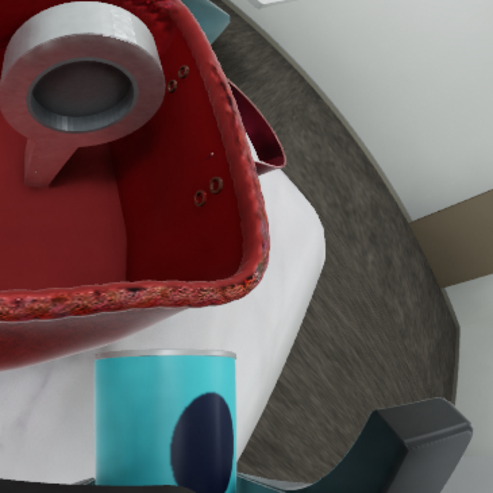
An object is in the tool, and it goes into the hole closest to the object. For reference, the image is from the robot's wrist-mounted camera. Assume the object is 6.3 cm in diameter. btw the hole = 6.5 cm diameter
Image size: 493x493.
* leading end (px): [164, 356]
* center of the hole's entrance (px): [82, 99]
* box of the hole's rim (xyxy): [30, 61, 134, 131]
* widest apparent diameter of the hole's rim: 104 px
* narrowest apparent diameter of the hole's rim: 69 px
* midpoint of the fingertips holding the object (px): [162, 484]
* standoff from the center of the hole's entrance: 161.4 mm
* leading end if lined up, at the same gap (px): [110, 364]
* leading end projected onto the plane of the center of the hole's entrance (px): [122, 83]
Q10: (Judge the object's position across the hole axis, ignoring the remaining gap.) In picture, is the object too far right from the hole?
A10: Yes
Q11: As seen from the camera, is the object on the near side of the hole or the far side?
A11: near
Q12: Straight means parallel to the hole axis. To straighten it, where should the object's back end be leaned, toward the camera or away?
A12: It should be leaned away from the camera.
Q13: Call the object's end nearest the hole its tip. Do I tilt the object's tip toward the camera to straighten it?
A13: Yes.
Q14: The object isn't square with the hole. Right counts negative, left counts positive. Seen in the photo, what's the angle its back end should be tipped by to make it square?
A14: -8°
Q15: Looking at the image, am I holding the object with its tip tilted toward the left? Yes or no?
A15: No
